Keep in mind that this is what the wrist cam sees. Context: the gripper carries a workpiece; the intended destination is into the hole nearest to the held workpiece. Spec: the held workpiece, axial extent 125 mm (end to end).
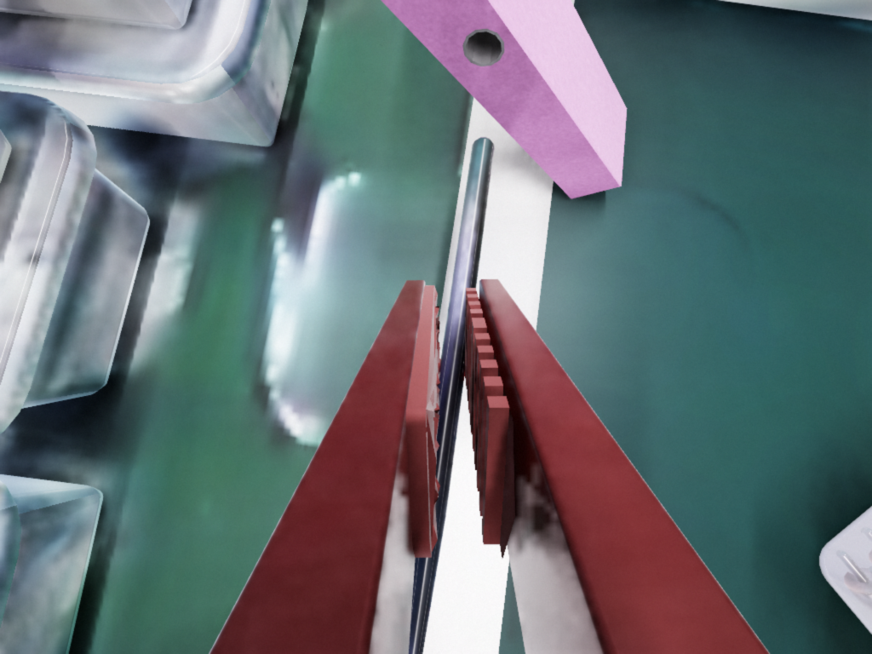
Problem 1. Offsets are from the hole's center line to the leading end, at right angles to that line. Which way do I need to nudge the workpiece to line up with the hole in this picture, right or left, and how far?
Left, 3.3 mm

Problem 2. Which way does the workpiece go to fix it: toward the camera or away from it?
Toward the camera, 3.6 mm.

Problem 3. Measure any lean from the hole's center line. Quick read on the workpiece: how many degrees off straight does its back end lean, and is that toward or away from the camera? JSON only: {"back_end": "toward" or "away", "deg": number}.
{"back_end": "toward", "deg": 4.4}
